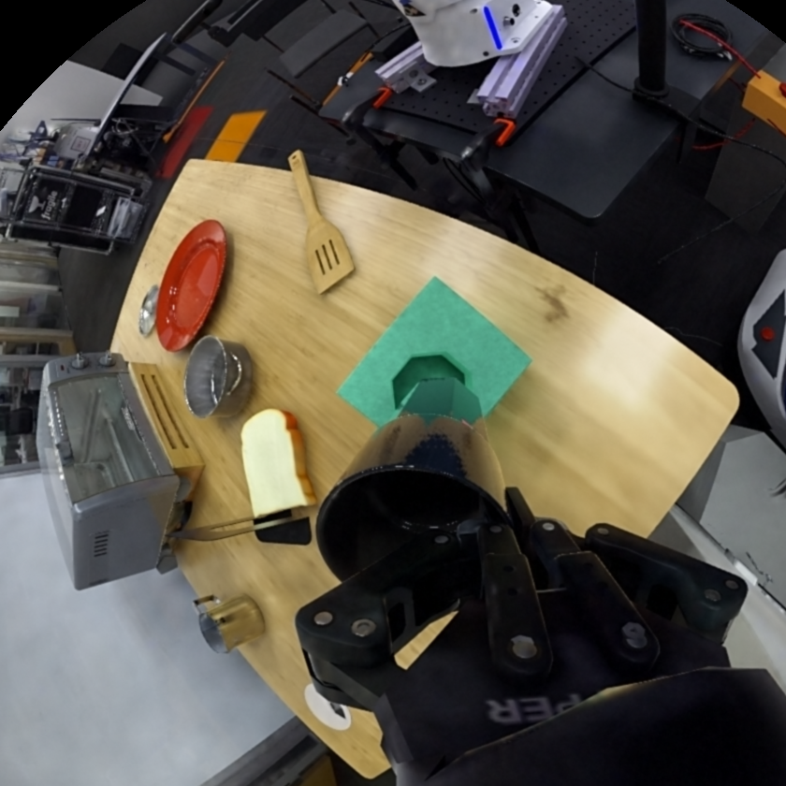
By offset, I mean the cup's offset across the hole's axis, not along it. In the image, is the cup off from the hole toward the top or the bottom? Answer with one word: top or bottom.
bottom

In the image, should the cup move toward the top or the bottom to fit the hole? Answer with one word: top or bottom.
top

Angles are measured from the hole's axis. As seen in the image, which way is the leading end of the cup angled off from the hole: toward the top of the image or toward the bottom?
top

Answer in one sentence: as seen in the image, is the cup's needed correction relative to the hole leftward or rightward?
Its needed correction is leftward.

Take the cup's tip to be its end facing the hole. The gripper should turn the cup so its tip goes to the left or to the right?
So the tip goes to the left.

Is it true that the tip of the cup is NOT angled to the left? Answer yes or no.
yes
